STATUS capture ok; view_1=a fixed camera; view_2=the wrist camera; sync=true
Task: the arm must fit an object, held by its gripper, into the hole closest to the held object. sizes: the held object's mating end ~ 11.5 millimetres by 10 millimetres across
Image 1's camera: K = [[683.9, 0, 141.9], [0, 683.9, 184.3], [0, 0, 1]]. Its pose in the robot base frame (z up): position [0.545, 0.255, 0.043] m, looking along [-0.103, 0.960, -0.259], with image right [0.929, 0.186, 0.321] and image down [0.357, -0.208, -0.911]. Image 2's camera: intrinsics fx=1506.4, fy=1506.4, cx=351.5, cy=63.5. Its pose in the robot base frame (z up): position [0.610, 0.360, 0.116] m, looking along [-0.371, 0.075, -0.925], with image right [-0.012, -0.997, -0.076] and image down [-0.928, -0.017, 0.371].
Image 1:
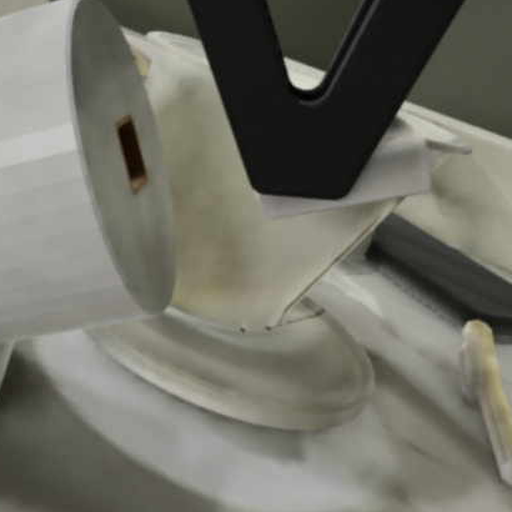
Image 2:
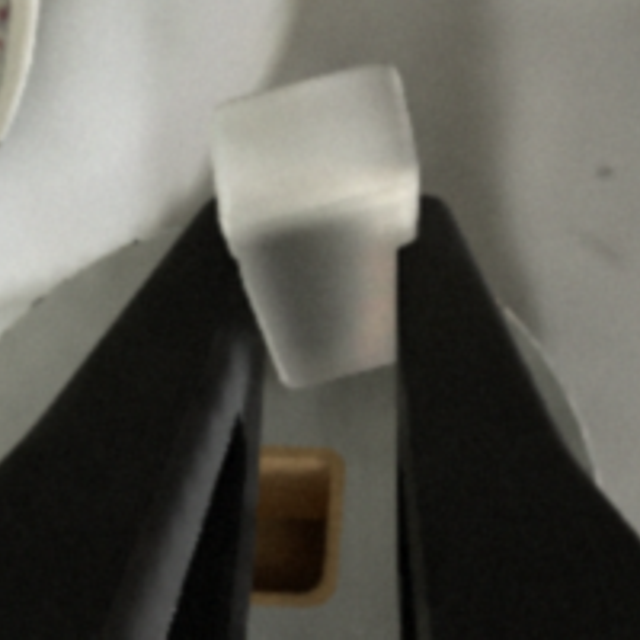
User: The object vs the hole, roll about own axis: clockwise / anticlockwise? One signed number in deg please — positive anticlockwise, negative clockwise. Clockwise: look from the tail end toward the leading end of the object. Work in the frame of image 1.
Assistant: 13
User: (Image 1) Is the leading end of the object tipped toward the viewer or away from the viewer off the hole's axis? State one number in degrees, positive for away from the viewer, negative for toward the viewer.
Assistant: 0
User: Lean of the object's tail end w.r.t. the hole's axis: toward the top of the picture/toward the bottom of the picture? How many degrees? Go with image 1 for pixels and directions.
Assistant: 0°
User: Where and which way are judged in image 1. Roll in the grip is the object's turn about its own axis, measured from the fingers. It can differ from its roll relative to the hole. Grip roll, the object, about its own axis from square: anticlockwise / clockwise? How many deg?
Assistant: Anticlockwise, 11°
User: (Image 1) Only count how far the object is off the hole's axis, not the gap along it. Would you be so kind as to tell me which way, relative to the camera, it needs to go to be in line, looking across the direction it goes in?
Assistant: Away from the camera
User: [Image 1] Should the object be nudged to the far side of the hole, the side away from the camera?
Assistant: Yes
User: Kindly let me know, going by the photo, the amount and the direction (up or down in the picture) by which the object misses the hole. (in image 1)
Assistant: Down, 9.8 mm
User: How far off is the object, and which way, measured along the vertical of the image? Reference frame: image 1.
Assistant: 9.8 mm toward the bottom
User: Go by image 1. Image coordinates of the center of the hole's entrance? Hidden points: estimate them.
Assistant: [132, 153]
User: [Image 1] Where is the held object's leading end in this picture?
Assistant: [251, 184]
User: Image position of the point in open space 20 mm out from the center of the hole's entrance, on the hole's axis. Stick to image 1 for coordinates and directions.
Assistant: [239, 128]
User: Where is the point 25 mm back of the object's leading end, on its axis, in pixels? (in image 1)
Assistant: [405, 151]
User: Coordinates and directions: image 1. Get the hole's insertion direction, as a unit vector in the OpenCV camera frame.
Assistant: [-0.95, 0.21, 0.23]
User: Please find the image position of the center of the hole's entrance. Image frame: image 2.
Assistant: [250, 523]
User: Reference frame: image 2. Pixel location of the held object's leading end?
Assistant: [333, 326]
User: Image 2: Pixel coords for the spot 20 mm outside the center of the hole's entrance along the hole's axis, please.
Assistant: [220, 436]
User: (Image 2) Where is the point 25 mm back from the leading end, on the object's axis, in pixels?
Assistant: [305, 153]
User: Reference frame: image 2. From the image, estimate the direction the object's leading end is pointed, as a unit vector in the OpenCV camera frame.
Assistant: [0.06, 0.57, 0.82]
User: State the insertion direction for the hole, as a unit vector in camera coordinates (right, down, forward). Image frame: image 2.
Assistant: [0.05, 0.57, 0.82]
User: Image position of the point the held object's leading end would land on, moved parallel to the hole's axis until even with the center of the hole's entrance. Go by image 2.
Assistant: [348, 426]
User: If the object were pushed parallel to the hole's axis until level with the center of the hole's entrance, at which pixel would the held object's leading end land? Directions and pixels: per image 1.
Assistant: [136, 208]
